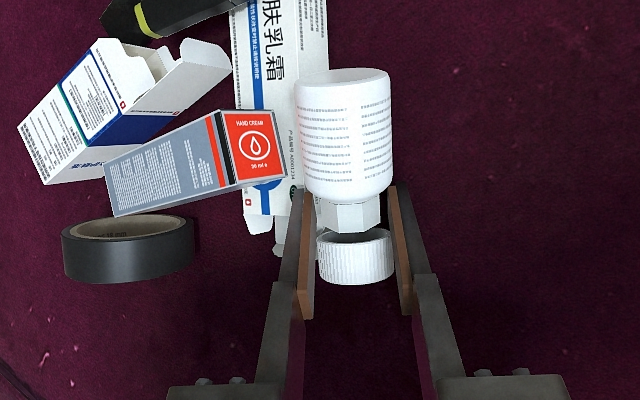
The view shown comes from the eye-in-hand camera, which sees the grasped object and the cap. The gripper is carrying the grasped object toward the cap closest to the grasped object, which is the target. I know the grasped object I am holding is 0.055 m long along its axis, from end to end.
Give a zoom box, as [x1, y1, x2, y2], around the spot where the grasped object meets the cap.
[190, 0, 480, 290]
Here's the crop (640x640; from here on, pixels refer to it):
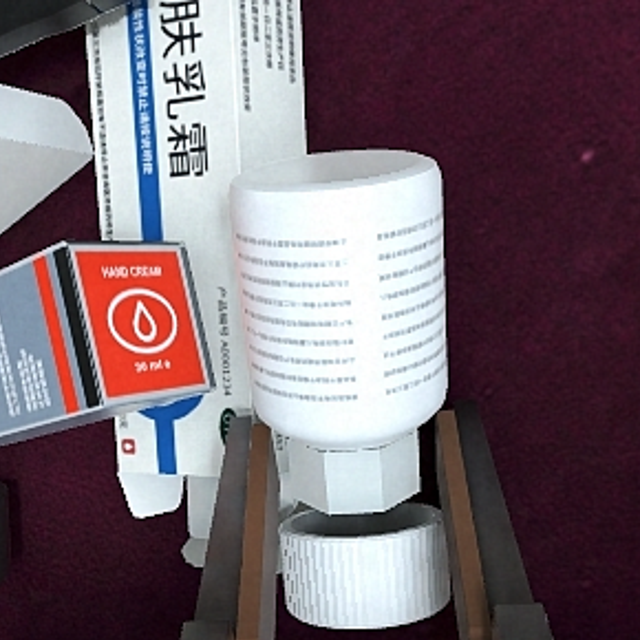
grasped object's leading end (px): [356, 482]
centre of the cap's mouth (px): [362, 518]
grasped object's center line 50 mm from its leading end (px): [335, 201]
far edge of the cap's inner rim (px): [360, 503]
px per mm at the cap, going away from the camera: 1.3
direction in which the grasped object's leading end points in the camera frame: [0.10, 0.90, 0.42]
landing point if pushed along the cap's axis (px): [358, 513]
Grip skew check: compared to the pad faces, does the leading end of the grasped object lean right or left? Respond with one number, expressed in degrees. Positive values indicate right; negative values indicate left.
0
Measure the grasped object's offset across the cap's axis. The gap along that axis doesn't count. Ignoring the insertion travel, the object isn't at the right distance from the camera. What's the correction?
Bring it closer to the camera.
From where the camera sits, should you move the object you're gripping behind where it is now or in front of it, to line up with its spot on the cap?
In front
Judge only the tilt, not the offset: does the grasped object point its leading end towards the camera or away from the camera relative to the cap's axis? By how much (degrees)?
away, 17°
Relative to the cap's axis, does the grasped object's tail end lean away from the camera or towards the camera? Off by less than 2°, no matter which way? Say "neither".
towards
